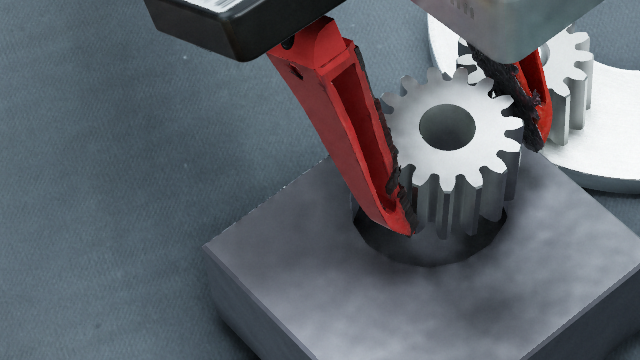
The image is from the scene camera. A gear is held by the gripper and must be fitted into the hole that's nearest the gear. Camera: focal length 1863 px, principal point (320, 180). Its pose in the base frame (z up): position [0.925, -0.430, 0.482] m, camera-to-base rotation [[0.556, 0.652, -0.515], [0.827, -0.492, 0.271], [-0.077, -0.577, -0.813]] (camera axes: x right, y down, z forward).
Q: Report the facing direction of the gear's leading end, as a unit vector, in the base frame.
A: [-0.08, -0.03, -1.00]

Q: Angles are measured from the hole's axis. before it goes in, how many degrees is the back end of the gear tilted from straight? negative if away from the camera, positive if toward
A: +2.9°

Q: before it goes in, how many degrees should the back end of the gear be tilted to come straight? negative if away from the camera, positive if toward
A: -2.9°

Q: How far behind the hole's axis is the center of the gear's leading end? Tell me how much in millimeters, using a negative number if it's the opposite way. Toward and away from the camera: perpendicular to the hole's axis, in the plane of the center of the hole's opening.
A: 2.1

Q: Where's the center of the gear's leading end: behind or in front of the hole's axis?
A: behind

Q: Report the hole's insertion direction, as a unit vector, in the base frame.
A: [0.00, 0.00, -1.00]

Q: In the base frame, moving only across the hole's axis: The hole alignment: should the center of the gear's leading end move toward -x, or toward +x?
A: -x

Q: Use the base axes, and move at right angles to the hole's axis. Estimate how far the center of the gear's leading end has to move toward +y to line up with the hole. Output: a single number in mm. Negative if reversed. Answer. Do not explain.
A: -4.8

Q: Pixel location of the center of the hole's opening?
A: (429, 199)

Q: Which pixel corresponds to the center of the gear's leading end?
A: (443, 176)

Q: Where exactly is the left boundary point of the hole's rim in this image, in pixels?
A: (349, 203)

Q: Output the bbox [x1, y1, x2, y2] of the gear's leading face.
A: [369, 116, 516, 240]

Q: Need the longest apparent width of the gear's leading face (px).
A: 147 px

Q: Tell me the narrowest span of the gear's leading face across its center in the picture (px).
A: 123 px

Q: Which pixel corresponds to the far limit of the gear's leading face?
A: (440, 115)

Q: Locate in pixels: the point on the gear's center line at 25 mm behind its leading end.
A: (447, 127)

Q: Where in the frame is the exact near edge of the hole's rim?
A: (432, 267)

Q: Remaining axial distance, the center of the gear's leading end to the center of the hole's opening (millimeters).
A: 8.1 mm

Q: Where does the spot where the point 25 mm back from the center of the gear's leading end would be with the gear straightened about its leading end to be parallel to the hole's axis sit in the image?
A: (441, 124)

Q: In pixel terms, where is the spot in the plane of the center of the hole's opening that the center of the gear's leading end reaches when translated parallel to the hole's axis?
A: (444, 193)
